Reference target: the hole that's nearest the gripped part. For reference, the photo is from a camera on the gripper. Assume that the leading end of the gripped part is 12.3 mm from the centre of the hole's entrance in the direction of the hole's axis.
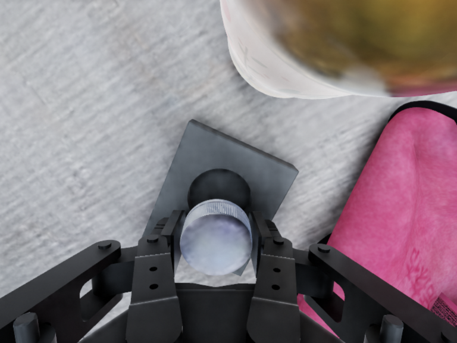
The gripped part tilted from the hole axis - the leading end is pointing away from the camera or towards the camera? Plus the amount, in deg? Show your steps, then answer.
If it were straight, the gripped part would be seen about 30° from end-on
It's seen about 30° from end-on
Its back end leans 30 - 30 = 0°
Answer: 0 deg
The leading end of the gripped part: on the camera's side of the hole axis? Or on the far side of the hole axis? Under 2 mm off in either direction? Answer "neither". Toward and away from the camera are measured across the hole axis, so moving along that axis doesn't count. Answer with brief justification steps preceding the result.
Leading end at [217, 229], hole at [219, 199]
Gap along the axis ≈ 12.3 mm
Pushed straight in, it lands at [218, 219]
Its miss has a component of 20.2 px away from the camera
Scale that way ≈ 1.42 px/mm
Offset = 20.2 / 1.42 = 14.2 mm
Answer: far side
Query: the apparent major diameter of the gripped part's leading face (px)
66
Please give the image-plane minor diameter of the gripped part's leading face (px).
58
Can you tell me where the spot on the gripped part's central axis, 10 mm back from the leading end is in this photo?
[216, 238]
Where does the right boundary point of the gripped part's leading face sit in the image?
[250, 232]
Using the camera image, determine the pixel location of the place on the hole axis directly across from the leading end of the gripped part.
[218, 207]
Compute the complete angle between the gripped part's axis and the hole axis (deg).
1
